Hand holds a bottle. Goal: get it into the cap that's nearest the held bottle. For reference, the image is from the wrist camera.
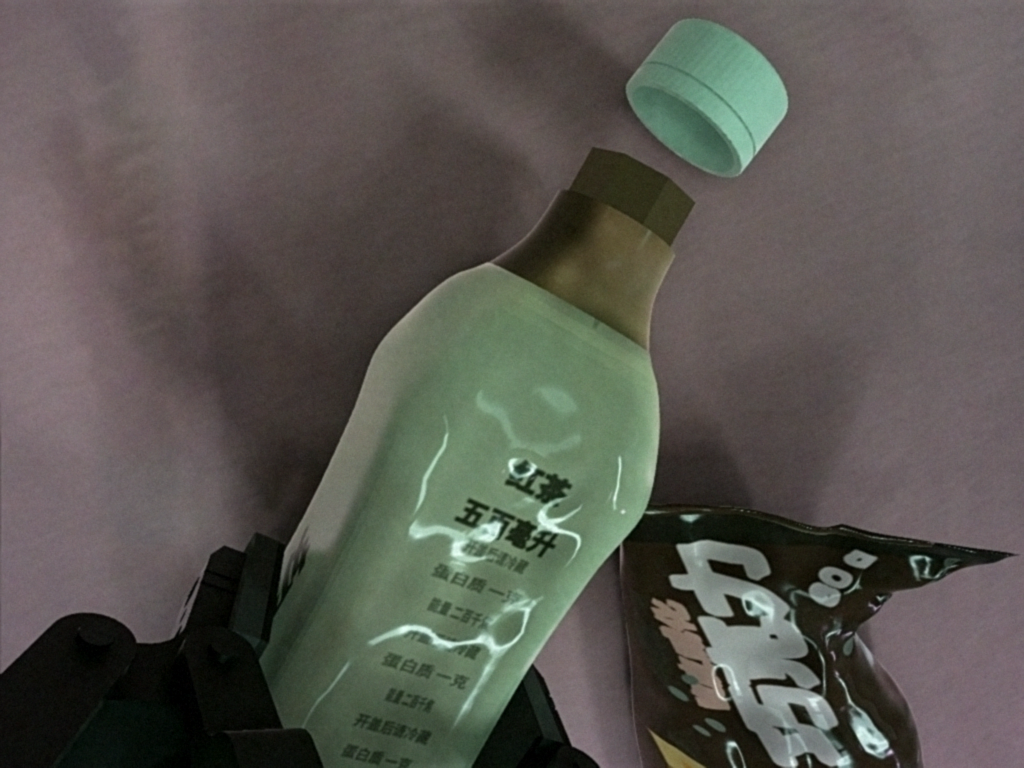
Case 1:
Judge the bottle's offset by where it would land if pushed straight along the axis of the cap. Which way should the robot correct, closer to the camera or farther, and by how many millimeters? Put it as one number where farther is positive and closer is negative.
+4.6 mm
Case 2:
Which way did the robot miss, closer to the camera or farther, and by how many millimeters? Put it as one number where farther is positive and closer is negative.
-4.6 mm
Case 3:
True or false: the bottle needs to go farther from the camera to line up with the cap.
True
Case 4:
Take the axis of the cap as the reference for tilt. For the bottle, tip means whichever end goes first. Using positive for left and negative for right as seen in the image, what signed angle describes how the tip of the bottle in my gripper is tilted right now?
9°
